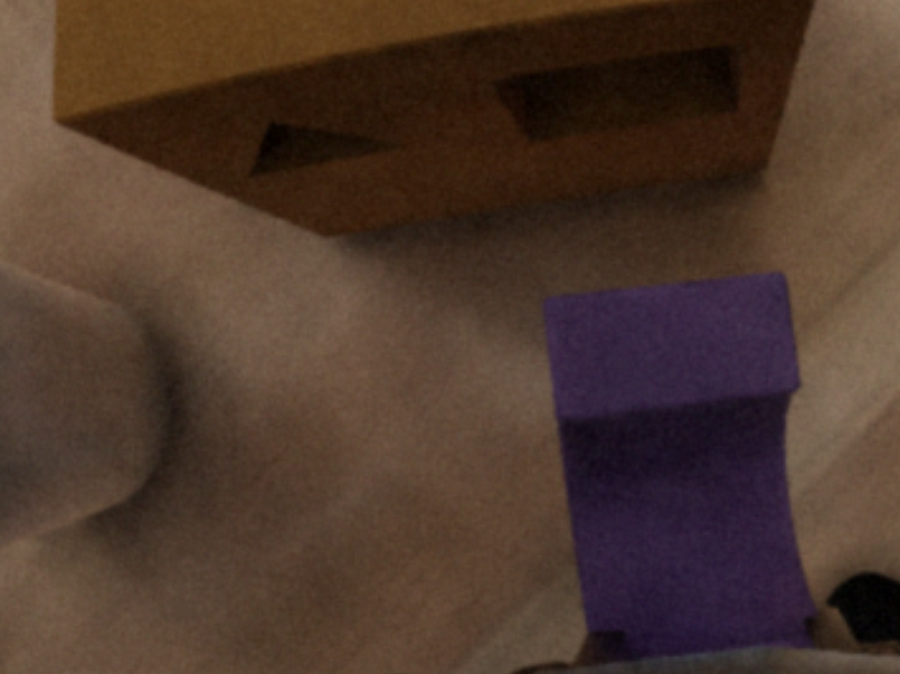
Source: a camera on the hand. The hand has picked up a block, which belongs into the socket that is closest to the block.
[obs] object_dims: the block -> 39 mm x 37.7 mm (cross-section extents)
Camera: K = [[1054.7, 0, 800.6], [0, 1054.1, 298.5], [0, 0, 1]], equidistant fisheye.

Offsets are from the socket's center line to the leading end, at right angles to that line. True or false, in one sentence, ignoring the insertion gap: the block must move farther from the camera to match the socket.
False, it must not move farther from the camera.

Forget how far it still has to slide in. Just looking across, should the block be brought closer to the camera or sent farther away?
closer
